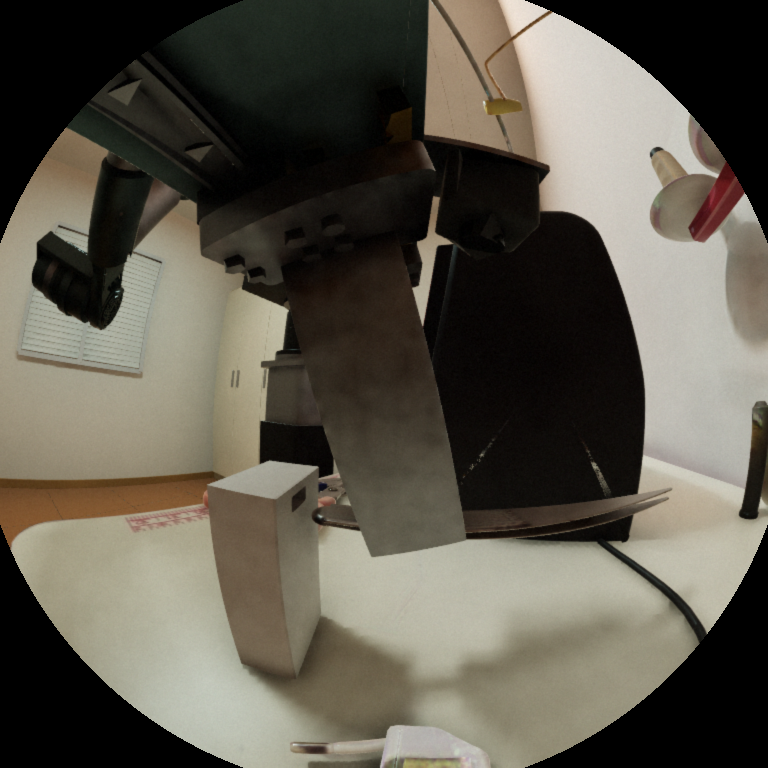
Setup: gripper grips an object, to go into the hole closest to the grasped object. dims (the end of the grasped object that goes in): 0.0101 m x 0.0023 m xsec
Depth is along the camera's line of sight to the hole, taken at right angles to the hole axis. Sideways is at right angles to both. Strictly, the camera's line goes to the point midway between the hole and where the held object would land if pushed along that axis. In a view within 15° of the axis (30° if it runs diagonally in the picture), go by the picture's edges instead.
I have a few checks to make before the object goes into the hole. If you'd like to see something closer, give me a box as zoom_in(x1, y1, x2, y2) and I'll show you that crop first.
zoom_in(260, 460, 360, 560)
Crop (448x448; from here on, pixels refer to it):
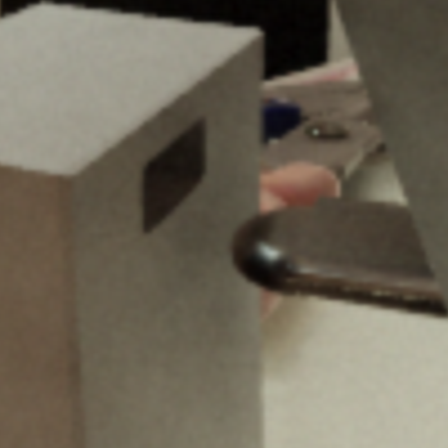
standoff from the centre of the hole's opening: 2.5 mm
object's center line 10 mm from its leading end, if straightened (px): [385, 252]
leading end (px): [233, 235]
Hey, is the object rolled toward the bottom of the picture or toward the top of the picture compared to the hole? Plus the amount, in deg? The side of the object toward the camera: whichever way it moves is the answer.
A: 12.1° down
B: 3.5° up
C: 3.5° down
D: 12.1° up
A
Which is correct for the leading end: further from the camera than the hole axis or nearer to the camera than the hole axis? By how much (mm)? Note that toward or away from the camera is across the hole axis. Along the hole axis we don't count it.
further, 5.8 mm
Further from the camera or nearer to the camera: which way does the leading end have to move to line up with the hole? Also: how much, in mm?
nearer, 5.8 mm
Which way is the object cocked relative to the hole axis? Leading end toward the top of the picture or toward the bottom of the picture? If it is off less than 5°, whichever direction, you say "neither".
neither
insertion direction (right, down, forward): [-1.00, -0.05, 0.04]
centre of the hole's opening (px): [175, 173]
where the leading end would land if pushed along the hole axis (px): [196, 229]
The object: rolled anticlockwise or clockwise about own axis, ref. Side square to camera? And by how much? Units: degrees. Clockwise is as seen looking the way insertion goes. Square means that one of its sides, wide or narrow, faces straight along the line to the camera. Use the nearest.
anticlockwise, 34.9°
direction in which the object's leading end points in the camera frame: [-1.00, -0.07, 0.04]
